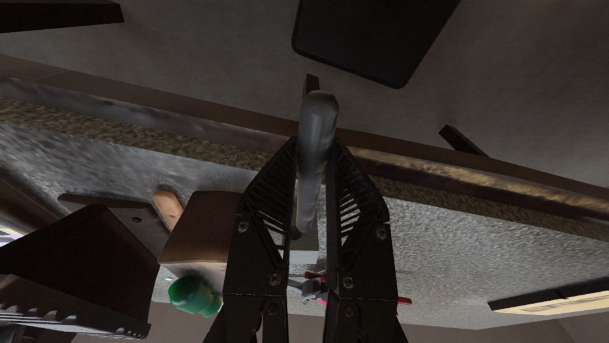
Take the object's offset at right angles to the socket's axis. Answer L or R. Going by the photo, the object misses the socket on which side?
R
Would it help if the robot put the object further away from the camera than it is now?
Yes
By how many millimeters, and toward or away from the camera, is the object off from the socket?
3.8 mm toward the camera.
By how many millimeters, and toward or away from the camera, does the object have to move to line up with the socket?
3.8 mm away from the camera.
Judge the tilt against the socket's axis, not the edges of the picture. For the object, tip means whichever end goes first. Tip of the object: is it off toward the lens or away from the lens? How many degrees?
Away from the lens, 8°
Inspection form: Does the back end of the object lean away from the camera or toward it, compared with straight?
The back end leans 8° toward the camera.
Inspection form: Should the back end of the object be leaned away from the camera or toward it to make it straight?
The back end should be leaned 8° away from the camera.
